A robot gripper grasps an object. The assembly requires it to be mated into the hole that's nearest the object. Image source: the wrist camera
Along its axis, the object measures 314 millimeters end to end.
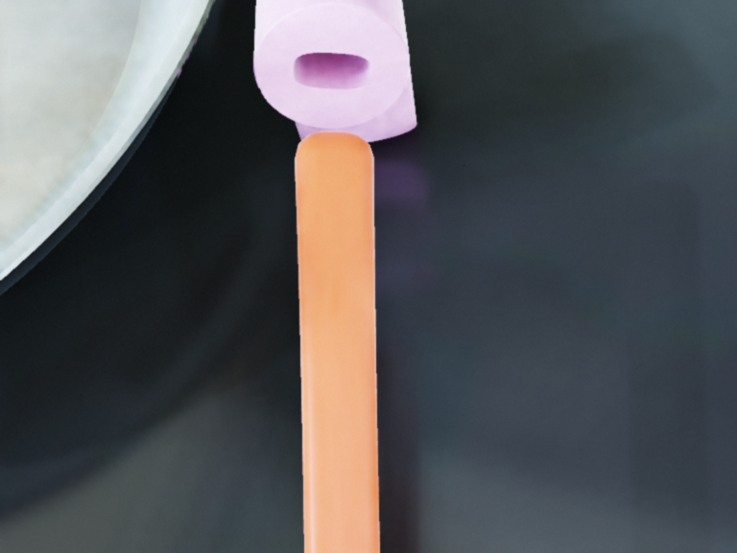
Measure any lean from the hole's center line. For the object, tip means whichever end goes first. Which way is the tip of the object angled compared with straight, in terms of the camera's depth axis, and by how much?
Toward the camera, 20°
